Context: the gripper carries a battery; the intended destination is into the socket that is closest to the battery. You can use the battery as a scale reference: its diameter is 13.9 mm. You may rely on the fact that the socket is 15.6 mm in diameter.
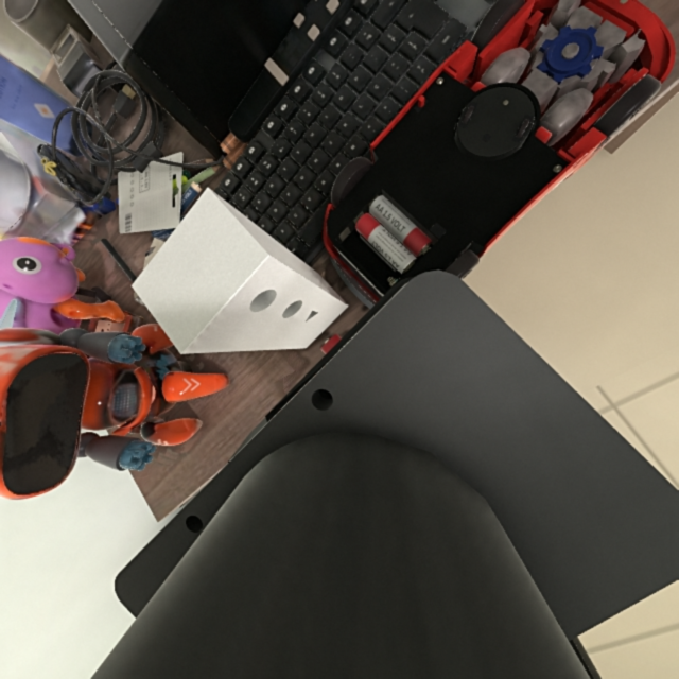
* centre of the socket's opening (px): [292, 309]
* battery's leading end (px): [327, 339]
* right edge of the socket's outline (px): [302, 301]
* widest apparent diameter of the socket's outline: 25 px
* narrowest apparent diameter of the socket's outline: 10 px
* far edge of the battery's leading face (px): [327, 340]
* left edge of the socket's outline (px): [283, 317]
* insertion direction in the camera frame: [-0.66, -0.73, 0.19]
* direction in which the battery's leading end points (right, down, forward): [-0.69, -0.72, 0.07]
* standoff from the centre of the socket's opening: 28.7 mm
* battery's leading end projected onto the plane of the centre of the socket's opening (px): [298, 307]
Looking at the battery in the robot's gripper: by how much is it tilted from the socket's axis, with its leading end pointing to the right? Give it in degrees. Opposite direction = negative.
-2
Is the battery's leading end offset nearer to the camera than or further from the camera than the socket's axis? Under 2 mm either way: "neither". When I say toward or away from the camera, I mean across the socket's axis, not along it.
further
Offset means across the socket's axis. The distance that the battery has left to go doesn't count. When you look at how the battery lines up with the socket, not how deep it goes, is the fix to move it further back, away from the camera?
No
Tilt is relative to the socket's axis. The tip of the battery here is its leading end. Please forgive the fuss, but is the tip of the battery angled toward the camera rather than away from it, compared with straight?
Yes
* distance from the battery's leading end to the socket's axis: 5.1 mm
